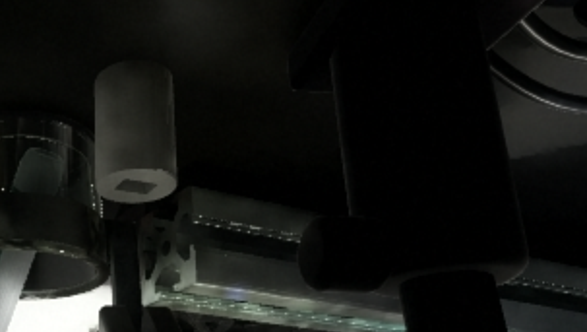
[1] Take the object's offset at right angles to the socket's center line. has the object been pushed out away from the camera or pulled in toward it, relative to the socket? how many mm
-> pulled in toward the camera, 3.9 mm

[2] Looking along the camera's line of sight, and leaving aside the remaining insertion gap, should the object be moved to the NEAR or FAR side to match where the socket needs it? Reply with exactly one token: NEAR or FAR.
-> FAR

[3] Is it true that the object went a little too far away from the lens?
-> No

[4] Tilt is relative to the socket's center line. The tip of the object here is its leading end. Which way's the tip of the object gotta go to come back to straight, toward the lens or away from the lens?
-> Toward

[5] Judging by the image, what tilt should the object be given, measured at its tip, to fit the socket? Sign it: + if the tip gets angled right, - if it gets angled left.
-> 2°

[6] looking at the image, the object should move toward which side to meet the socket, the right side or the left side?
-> the right side
